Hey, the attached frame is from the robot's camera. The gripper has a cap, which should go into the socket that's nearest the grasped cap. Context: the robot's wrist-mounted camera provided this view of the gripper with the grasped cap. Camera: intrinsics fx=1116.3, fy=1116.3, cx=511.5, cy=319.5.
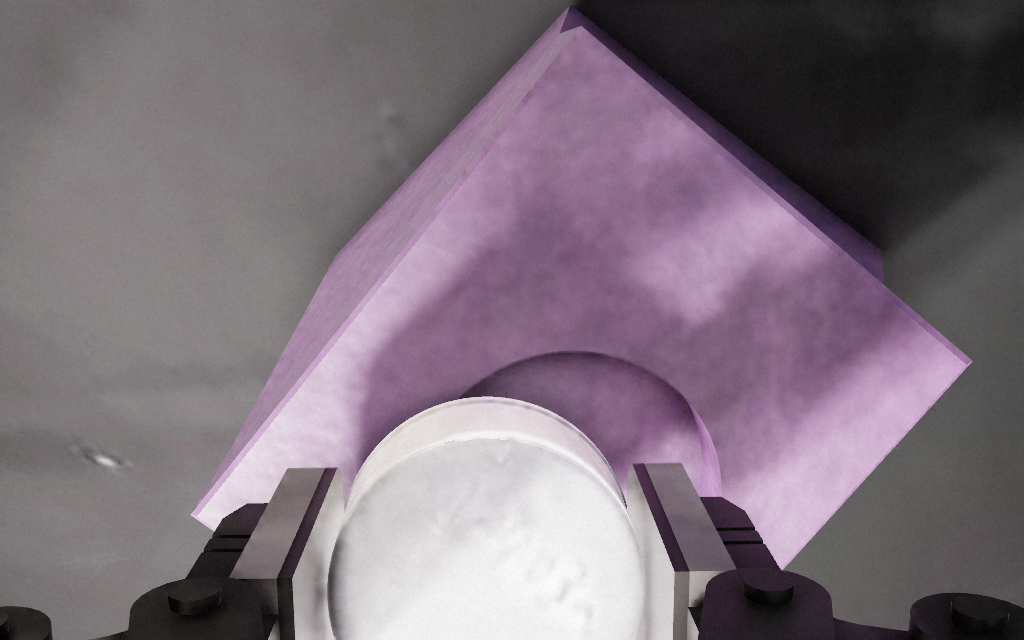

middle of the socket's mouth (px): [568, 500]
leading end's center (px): [485, 538]
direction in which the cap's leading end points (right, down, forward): [-0.04, -0.09, 1.00]
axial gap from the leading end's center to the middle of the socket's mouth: 6.3 mm
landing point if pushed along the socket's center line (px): [484, 521]
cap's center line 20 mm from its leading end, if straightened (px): [489, 604]
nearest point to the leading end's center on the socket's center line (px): [573, 517]
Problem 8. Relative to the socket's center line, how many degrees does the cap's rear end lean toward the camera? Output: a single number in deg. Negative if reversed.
7.4
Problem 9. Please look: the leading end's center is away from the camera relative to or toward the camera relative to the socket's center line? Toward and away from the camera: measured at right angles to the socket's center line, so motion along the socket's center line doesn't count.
away
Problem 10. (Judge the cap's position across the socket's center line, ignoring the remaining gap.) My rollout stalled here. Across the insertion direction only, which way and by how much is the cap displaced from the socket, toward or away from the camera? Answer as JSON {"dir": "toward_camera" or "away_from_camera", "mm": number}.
{"dir": "away_from_camera", "mm": 1.2}
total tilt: 7.4°
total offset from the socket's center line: 12.7 mm
